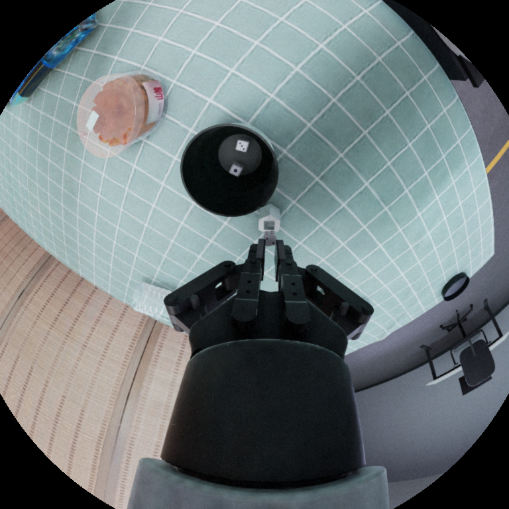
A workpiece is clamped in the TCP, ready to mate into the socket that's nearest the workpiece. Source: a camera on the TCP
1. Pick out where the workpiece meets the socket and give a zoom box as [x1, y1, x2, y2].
[230, 170, 330, 270]
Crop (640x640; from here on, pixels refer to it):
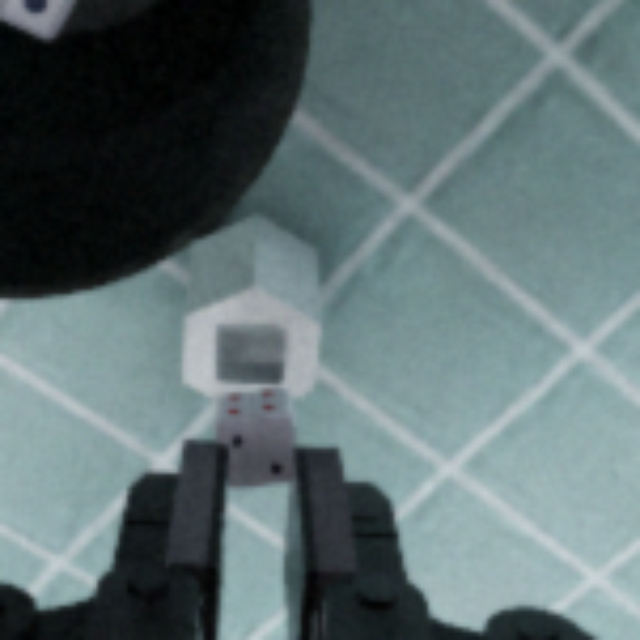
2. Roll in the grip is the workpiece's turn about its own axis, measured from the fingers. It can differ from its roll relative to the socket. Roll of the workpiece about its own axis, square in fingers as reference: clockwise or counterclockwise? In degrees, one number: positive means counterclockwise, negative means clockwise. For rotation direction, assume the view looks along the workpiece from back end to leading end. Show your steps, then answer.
Across its leading end, its midline runs from (219, 425) to (294, 415)
Square in the fingers, that would run from (219, 418) to (294, 422)
So it's rolled about 11° counterclockwise
=> 11
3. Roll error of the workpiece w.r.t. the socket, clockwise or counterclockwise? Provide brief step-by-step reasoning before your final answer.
Across its leading end, its midline runs from (219, 425) to (294, 415)
Matched to the socket, that would run from (219, 418) to (294, 422)
So it's rolled about 12° counterclockwise
=> counterclockwise
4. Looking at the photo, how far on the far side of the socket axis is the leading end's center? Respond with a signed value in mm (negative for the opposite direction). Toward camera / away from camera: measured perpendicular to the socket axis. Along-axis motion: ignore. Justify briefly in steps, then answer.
Leading end at (256, 420), socket at (250, 354)
Gap along the axis ≈ 28.6 mm
Pushed straight in, it lands at (259, 322)
Its miss has a component of 31.8 px closer to the camera
Scale that way ≈ 5.05 px/mm
Offset = 31.8 / 5.05 = 6.3 mm
=> -6.3
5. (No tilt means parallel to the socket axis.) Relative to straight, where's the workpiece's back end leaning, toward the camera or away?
It's leaning toward the camera.
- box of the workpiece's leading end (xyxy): [214, 381, 298, 458]
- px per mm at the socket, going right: 5.8
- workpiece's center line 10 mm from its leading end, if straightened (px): (256, 460)
